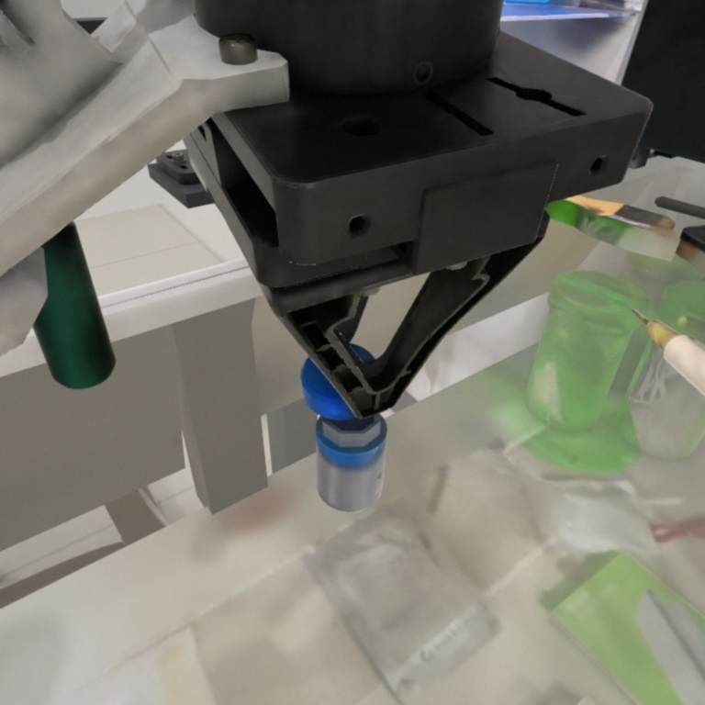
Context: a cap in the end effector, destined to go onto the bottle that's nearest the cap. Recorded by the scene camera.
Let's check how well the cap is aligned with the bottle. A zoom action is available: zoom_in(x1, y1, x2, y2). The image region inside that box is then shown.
zoom_in(270, 320, 410, 460)
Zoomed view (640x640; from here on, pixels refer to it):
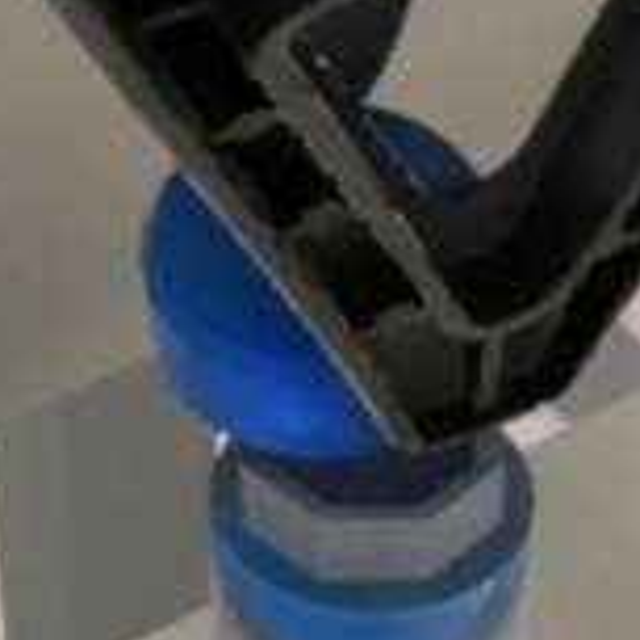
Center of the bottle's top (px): (371, 424)
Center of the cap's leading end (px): (327, 311)
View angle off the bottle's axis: 47°
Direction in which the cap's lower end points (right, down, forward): [0.03, 0.67, 0.74]
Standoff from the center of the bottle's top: 8.1 mm
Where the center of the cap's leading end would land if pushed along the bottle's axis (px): (325, 394)
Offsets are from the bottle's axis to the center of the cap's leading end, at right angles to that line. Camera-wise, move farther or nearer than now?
Nearer
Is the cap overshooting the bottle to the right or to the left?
left
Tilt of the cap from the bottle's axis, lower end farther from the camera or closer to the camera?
Farther
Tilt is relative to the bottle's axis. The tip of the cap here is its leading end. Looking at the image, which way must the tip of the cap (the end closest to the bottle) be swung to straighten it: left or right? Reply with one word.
left
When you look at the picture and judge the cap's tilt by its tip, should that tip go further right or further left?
The tip should go further left.
